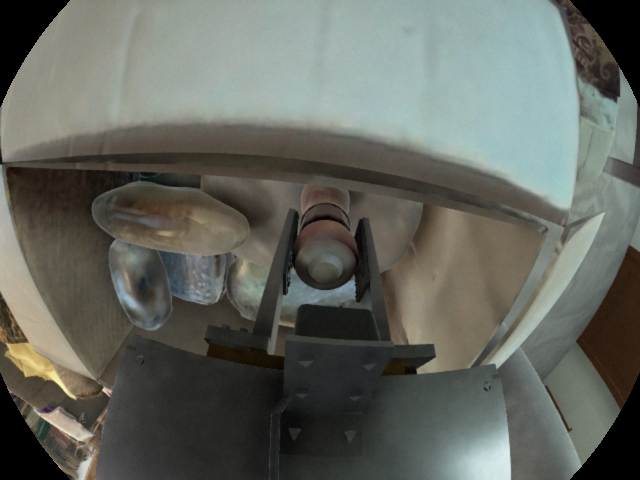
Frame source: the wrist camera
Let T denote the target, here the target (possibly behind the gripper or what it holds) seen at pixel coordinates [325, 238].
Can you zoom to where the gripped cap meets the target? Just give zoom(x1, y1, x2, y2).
zoom(260, 200, 370, 310)
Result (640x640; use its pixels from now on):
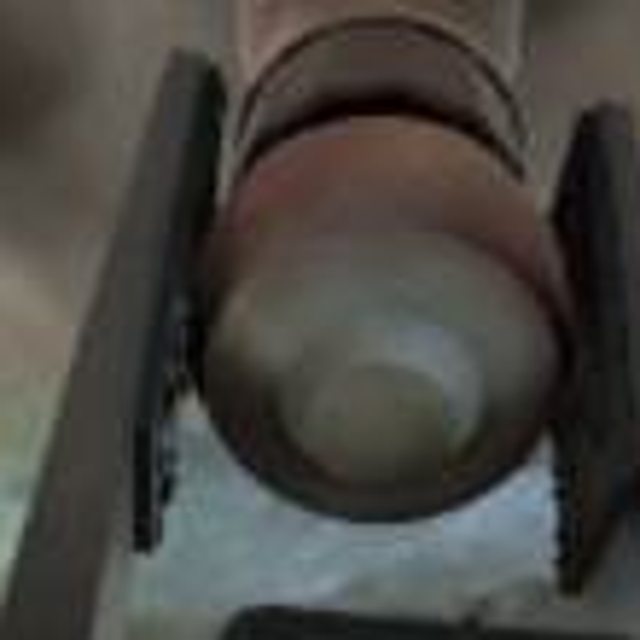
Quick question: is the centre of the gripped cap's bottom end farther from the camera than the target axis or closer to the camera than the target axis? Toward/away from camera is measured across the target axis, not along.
Farther
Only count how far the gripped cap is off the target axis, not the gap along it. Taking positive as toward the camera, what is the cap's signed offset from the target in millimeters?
-5.2 mm
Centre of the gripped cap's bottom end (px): (379, 273)
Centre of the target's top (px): (378, 223)
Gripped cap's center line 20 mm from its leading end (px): (381, 368)
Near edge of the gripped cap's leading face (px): (380, 113)
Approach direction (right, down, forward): [0.02, -0.44, 0.90]
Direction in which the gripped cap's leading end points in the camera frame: [0.01, -0.46, 0.89]
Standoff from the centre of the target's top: 0.0023 m
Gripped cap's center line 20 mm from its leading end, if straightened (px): (379, 365)
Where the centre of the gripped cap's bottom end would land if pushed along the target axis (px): (379, 264)
